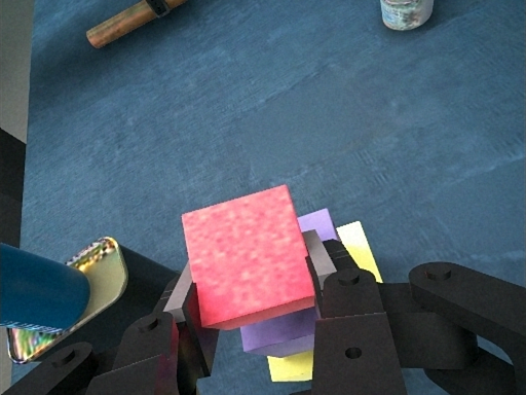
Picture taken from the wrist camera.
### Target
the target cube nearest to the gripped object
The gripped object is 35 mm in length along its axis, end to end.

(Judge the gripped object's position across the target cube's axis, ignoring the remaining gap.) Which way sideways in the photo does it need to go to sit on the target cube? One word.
right

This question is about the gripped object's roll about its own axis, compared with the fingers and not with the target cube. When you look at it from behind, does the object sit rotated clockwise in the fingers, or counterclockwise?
counterclockwise

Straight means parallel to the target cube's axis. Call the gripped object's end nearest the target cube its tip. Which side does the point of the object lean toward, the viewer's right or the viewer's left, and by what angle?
The viewer's left, 12°

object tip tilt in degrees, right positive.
-12

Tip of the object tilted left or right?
Left

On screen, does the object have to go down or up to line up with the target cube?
Up

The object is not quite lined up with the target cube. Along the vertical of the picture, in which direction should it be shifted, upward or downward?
Upward

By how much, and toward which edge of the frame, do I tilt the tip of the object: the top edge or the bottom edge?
6° toward the bottom edge

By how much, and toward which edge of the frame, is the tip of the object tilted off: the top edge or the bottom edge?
6° toward the top edge

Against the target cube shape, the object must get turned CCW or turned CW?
CW

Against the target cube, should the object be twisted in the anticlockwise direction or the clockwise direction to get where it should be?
clockwise

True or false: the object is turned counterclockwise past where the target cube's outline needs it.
True
